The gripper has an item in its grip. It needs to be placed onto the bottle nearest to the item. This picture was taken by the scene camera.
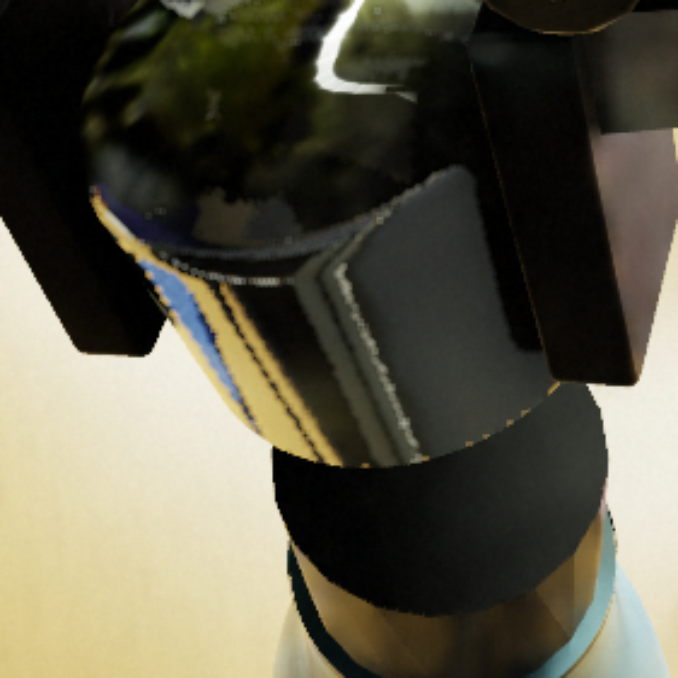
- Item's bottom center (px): [403, 283]
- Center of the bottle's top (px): [438, 454]
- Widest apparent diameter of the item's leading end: 432 px
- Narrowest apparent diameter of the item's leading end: 331 px
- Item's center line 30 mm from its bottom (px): [293, 58]
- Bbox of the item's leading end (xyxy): [204, 116, 618, 470]
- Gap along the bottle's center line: 21.3 mm
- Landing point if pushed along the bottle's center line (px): [417, 384]
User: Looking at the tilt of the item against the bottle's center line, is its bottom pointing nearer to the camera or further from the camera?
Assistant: Nearer
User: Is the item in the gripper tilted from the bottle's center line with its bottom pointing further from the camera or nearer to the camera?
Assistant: Nearer
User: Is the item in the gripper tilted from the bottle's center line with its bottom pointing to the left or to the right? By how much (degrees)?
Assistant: Right, 12°
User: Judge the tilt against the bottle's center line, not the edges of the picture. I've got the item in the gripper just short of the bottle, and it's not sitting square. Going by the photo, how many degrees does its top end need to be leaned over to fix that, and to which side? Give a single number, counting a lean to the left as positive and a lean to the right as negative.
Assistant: -12°
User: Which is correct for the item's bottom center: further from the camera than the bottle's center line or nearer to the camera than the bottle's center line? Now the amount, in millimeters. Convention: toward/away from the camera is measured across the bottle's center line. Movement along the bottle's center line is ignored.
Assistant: Further, 7.9 mm
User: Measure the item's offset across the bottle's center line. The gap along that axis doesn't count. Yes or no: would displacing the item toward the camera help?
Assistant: Yes
